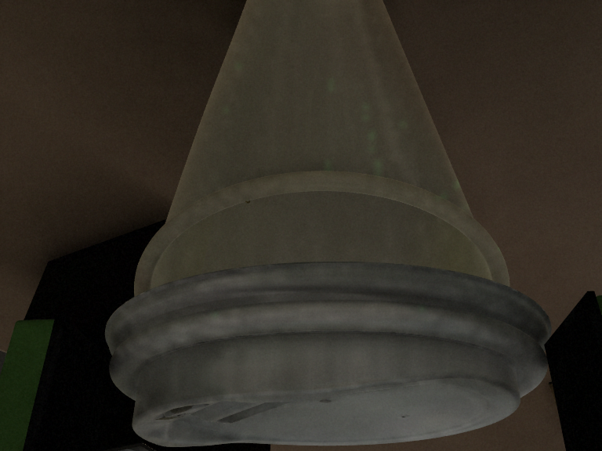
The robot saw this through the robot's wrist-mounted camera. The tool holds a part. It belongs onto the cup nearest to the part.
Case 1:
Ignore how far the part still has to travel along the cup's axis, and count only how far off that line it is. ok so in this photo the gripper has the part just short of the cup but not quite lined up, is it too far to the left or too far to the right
too far to the right
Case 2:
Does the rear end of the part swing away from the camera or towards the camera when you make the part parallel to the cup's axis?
Towards
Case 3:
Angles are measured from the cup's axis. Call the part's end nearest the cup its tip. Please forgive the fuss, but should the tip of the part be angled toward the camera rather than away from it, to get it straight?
No
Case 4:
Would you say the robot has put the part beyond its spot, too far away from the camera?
No
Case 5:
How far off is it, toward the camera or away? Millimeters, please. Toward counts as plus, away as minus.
+6 mm
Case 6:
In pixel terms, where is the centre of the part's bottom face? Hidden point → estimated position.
(325, 352)
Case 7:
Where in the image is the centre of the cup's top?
(321, 319)
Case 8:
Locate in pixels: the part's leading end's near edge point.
(323, 258)
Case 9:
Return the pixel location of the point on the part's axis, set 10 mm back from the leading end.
(326, 399)
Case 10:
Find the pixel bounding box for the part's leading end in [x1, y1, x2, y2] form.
[106, 260, 551, 400]
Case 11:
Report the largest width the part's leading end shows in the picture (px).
445
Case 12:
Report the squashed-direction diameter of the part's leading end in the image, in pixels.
141
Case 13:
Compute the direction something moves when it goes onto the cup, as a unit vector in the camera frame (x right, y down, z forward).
[0.01, -0.71, 0.70]
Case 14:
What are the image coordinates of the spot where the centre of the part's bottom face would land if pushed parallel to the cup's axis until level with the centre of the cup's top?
(323, 305)
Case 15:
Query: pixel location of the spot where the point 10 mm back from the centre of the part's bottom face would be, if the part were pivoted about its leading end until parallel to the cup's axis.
(326, 394)
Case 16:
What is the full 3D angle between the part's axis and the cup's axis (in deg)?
15
